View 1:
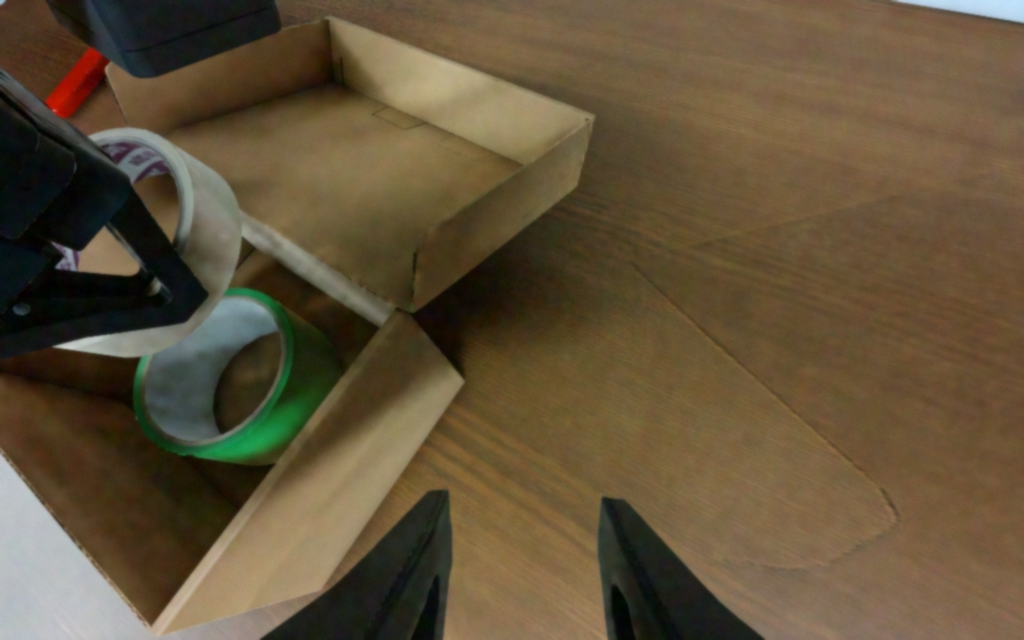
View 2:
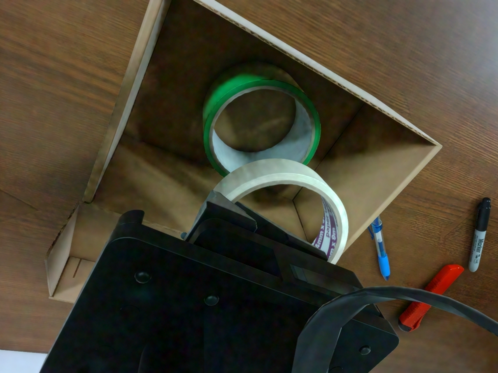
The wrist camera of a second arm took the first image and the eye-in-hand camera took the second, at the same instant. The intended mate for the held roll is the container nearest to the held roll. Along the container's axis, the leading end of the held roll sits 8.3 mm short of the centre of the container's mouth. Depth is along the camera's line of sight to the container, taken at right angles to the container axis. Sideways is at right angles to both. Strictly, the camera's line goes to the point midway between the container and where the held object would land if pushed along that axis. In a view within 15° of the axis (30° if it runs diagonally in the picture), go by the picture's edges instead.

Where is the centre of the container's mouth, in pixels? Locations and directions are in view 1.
[141, 331]

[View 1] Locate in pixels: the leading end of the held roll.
[151, 254]

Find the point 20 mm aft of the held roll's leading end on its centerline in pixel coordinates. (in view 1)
[104, 236]

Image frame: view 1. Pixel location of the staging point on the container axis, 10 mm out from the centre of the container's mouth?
[120, 322]

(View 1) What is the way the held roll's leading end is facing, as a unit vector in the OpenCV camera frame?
[0.20, 0.22, 0.96]

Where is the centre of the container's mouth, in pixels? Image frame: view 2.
[267, 173]

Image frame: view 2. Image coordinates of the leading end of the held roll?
[268, 221]

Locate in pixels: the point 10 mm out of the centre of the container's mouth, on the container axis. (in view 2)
[269, 182]

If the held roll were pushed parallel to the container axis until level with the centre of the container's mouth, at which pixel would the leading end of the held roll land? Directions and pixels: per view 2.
[266, 213]

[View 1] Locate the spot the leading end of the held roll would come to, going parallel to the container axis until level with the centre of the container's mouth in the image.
[166, 263]

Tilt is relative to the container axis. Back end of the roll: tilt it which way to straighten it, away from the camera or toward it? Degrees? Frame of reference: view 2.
Away from the camera, 9°

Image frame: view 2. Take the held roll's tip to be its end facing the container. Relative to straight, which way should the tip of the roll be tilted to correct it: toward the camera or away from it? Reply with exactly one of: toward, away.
toward

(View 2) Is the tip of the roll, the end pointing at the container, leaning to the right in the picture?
No

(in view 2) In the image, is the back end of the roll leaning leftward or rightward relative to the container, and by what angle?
Rightward, 4°

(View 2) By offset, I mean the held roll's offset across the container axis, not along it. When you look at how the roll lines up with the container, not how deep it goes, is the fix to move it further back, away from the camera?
No

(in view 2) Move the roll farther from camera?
No

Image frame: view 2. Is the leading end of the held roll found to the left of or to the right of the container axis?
left

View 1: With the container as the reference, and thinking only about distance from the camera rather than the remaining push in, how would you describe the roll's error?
Further from the camera than the target

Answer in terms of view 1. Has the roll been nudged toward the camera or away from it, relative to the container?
Away from it
